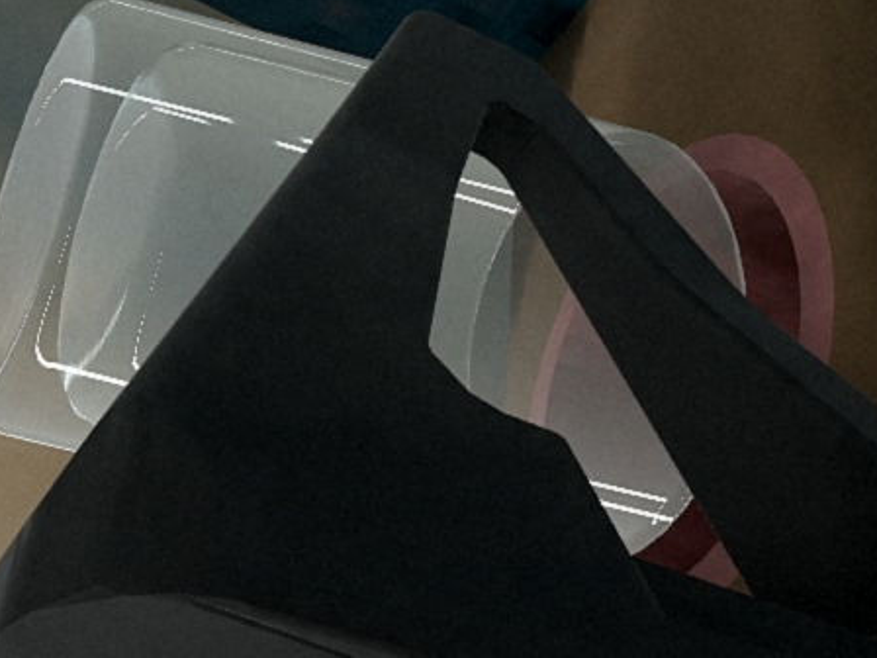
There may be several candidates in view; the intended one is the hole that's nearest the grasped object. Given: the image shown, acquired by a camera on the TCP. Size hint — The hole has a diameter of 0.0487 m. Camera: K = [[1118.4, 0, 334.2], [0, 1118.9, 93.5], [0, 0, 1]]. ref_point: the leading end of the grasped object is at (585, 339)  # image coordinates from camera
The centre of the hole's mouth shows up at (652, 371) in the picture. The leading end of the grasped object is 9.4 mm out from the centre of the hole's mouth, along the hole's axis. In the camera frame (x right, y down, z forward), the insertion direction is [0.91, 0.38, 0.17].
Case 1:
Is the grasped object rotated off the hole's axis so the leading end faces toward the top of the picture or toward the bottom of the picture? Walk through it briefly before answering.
Leading end at (585, 339)
50 mm back along its center line: (162, 231)
If it were straight, that would be at (162, 175)
The difference has a component of 51.2 px toward the bottom of the picture
At about 10.27 px/mm, that's 51.2 / 10.27 = 5.0 mm
Its rear end leans asin(5.0 / 50) = 6° that way, so its leading end points toward the top of the picture
Answer: up
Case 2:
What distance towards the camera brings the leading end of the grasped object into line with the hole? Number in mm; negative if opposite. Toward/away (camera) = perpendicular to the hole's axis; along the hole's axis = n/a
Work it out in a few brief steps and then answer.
Leading end at (585, 339), hole at (652, 371)
Gap along the axis ≈ 9.4 mm
Pushed straight in, it lands at (658, 367)
Its miss has a component of 4.1 px nearer to the camera
Scale that way ≈ 4.65 px/mm
Offset = 4.1 / 4.65 = 0.9 mm
Answer: -0.9
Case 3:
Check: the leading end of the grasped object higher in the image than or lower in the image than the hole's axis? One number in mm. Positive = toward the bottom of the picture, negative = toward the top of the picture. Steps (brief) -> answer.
Leading end at (585, 339), hole at (652, 371)
Gap along the axis ≈ 9.4 mm
Pushed straight in, it lands at (658, 367)
Its miss has a component of 5.6 px toward the top of the picture
Scale that way ≈ 8.96 px/mm
Offset = 5.6 / 8.96 = 0.6 mm
Answer: -0.6
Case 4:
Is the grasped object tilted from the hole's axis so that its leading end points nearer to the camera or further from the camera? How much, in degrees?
12 degrees further
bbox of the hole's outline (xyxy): [541, 169, 800, 596]
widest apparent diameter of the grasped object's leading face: 442 px
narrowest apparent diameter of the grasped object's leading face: 280 px
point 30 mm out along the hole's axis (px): (414, 278)
